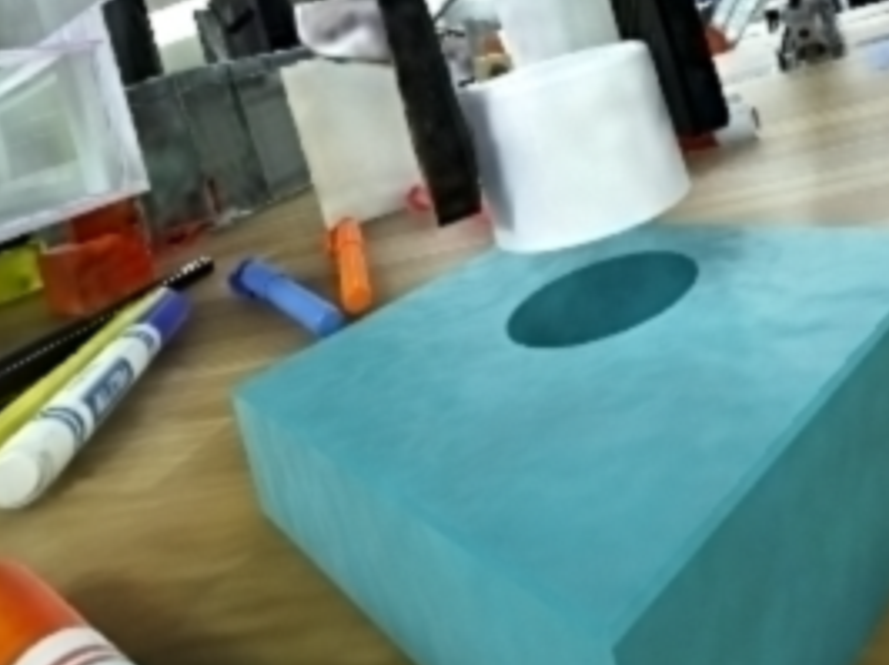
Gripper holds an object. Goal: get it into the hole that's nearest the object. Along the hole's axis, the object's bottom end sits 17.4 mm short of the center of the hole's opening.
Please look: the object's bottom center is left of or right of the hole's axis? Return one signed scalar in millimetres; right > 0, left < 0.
2.8
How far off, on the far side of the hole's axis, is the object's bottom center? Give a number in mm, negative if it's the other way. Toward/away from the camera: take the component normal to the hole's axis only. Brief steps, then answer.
Bottom at [594, 210], hole at [602, 294]
Gap along the axis ≈ 17.4 mm
Pushed straight in, it lands at [623, 309]
Its miss has a component of 21.0 px toward the camera
Scale that way ≈ 2.16 px/mm
Offset = 21.0 / 2.16 = 9.7 mm
Answer: -9.7
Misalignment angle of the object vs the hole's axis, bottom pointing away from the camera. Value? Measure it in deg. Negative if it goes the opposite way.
0
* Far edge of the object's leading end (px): [586, 189]
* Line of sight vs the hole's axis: 70 deg
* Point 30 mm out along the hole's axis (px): [555, 136]
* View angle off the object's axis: 76 deg
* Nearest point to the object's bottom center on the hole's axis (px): [575, 202]
